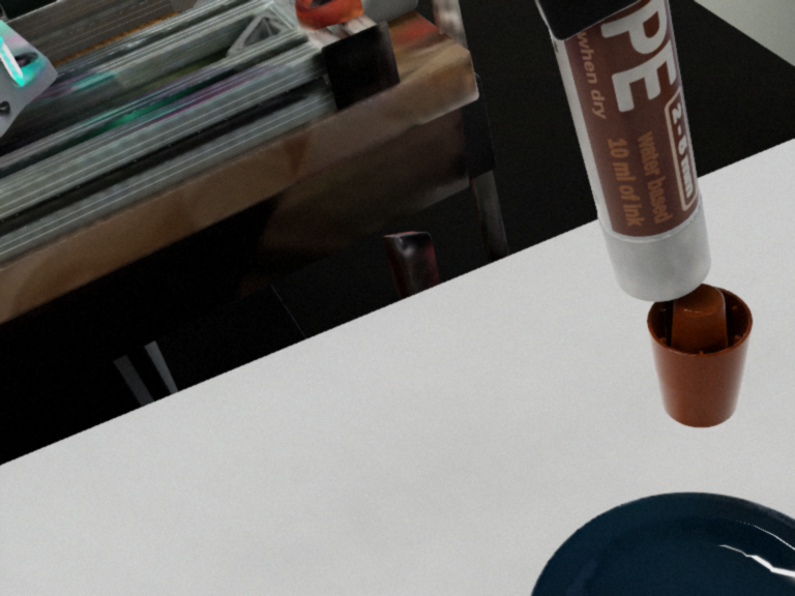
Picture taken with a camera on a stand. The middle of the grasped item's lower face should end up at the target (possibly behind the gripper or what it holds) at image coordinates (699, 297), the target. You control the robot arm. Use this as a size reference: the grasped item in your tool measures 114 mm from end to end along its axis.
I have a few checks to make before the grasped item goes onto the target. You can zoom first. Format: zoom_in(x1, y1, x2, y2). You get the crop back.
zoom_in(555, 120, 795, 360)
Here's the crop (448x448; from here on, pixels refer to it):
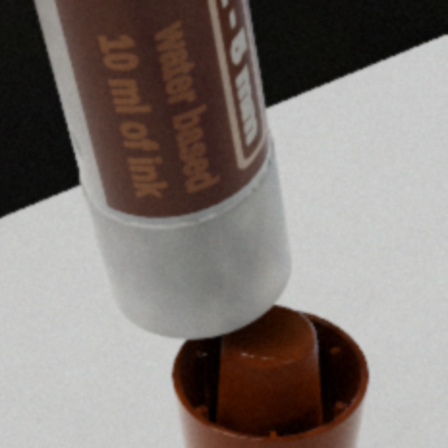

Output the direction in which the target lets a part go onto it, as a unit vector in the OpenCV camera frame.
[0.21, 0.71, 0.67]

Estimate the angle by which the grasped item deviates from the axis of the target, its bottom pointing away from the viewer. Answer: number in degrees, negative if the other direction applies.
5

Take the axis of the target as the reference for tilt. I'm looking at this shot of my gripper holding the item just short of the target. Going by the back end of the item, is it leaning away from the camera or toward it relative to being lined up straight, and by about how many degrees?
Toward the camera, 5°

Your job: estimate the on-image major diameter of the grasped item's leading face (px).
186 px

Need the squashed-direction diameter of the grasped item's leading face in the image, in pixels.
131 px

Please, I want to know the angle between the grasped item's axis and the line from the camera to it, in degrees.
43 degrees

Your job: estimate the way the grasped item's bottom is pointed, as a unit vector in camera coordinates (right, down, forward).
[0.33, 0.64, 0.69]

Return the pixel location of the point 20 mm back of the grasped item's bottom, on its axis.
(168, 127)

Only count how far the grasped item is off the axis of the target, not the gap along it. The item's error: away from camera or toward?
Away from the camera.

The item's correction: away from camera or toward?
Toward the camera.

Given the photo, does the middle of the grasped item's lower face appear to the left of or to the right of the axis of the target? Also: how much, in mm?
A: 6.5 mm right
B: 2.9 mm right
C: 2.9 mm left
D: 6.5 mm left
D

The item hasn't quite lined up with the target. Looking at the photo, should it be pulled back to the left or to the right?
It should be pulled back to the right.

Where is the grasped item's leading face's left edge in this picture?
(108, 281)

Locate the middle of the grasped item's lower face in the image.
(199, 271)

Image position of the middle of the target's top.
(268, 331)

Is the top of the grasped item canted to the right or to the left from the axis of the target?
Left

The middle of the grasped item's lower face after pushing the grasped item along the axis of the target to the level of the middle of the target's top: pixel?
(199, 289)
